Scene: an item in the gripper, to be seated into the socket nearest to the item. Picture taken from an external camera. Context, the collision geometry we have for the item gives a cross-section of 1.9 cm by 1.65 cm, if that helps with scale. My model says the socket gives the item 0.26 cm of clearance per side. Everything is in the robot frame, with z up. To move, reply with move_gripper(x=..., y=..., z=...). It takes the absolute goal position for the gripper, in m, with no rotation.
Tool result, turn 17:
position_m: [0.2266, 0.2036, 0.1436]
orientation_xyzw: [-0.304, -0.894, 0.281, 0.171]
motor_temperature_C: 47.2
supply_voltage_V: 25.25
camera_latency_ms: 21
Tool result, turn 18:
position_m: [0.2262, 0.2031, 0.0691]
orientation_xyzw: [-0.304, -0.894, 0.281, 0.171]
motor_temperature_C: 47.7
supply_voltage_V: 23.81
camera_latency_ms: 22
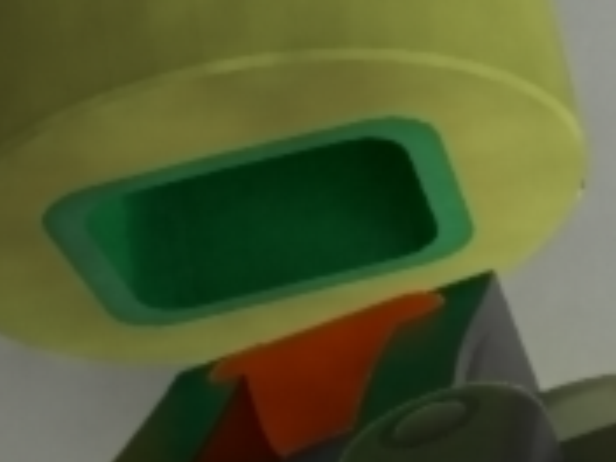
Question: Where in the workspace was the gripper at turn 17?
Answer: [0.2266, 0.2036, 0.1436]
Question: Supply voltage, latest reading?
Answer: 23.81 V
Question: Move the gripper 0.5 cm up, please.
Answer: move_gripper(x=0.2262, y=0.2031, z=0.0741)
